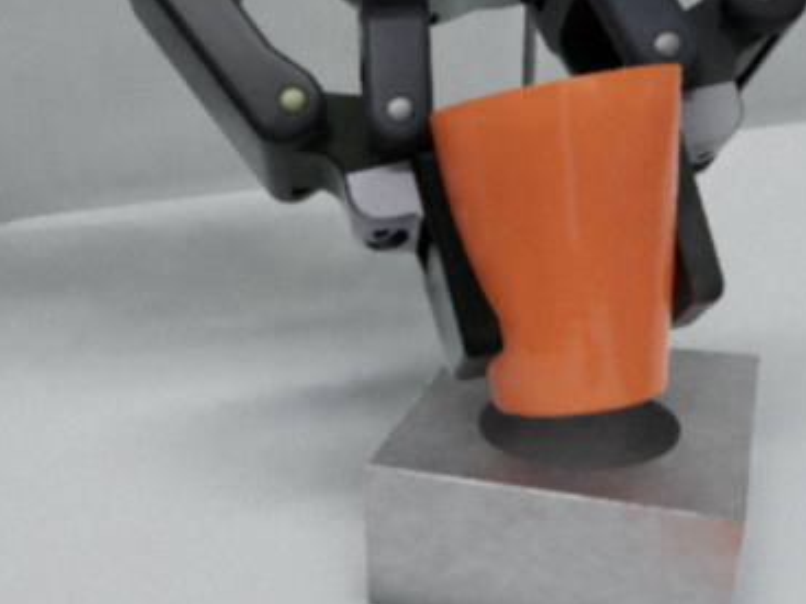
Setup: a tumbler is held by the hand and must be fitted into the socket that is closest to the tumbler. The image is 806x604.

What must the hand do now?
Tilt the tumbler's upper end 9° right and 12° toward the camera, pivoting on its leading end. Move the tumbler 2.9 mm away from the camera. Then slide it straight in.

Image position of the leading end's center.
(578, 396)

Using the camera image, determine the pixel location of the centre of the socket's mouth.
(577, 422)

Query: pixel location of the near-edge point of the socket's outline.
(573, 469)

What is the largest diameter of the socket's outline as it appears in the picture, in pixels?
203 px

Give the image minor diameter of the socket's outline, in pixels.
86 px

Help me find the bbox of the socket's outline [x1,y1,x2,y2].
[478, 382, 680, 470]

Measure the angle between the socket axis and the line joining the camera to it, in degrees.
64°

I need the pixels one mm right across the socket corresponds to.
5.5

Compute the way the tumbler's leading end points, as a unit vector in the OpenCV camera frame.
[0.16, 0.95, 0.27]

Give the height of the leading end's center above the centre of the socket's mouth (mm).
6.7 mm

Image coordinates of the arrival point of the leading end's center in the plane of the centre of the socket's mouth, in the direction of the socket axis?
(576, 429)
